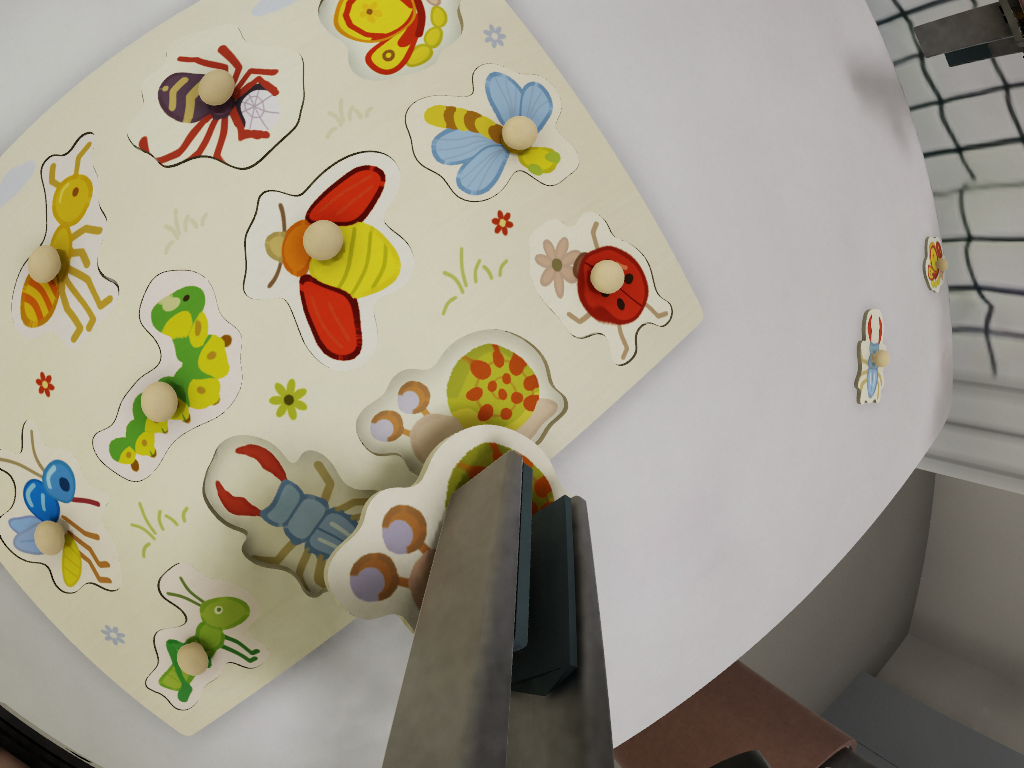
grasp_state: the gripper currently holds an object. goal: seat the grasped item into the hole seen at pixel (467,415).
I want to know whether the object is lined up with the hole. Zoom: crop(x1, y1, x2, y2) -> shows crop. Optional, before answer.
crop(120, 258, 630, 768)
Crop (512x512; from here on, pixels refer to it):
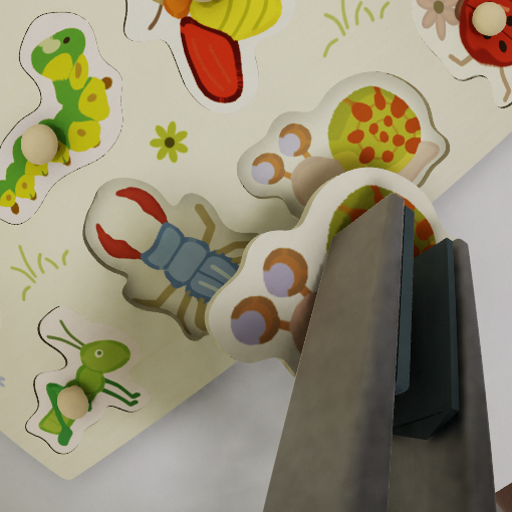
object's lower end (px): (348, 284)
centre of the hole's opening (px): (348, 157)
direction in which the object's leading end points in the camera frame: [-0.60, 0.29, 0.75]
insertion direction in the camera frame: [-0.36, -0.11, 0.93]
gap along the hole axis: 48 mm

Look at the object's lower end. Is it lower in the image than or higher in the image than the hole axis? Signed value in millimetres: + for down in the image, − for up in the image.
23

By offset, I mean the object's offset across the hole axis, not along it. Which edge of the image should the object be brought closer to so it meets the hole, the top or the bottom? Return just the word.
top

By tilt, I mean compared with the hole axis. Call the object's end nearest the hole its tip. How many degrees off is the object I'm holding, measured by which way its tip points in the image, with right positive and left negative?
-17°

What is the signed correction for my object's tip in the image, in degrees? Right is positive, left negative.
17°

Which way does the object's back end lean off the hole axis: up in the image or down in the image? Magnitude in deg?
up, 22°
